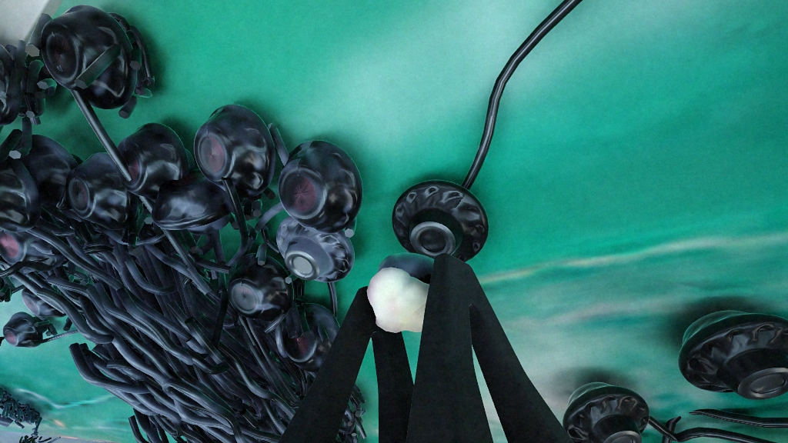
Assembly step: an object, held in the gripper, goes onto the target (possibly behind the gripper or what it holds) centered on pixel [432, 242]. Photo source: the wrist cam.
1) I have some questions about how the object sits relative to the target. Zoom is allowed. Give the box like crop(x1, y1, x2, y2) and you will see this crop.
crop(330, 170, 520, 360)
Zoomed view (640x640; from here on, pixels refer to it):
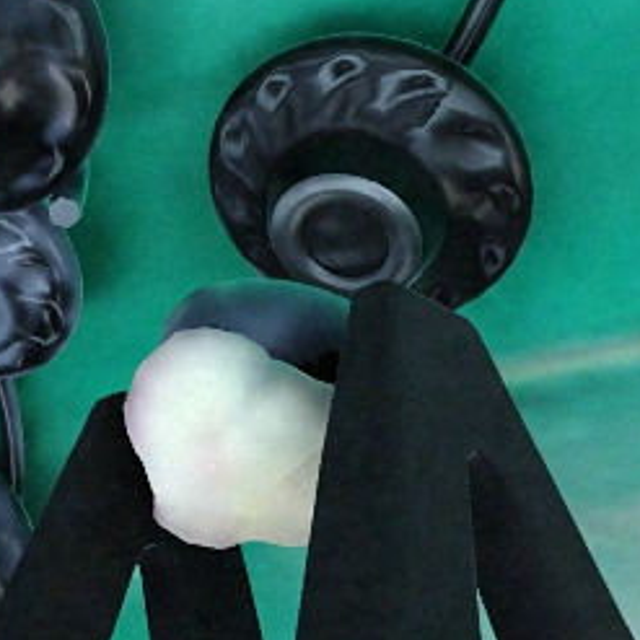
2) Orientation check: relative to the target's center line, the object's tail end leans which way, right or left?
Right
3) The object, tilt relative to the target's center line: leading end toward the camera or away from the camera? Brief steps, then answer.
If it were straight, the object would be seen about 43° from end-on
It's seen about 55° from end-on
Its tail end leans 55 - 43 = 12° away from the camera, so its leading end points toward the camera
=> Toward
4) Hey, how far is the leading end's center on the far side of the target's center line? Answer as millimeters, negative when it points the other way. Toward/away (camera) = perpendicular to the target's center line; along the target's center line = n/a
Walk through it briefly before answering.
Leading end at (285, 360), target at (344, 243)
Gap along the axis ≈ 22.9 mm
Pushed straight on, it lands at (335, 233)
Its miss has a component of 6.1 px toward the camera
Scale that way ≈ 6.98 px/mm
Offset = 6.1 / 6.98 = 0.9 mm
=> -0.9
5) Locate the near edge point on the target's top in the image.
(368, 180)
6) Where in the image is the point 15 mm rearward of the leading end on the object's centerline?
(255, 495)
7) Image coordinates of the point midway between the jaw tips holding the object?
(270, 356)
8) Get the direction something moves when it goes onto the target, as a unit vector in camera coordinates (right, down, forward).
[0.30, -0.51, 0.81]
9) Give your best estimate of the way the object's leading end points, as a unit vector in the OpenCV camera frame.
[0.22, -0.69, 0.68]
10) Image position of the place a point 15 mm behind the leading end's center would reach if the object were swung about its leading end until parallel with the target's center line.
(242, 469)
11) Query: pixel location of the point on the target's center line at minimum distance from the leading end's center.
(295, 372)
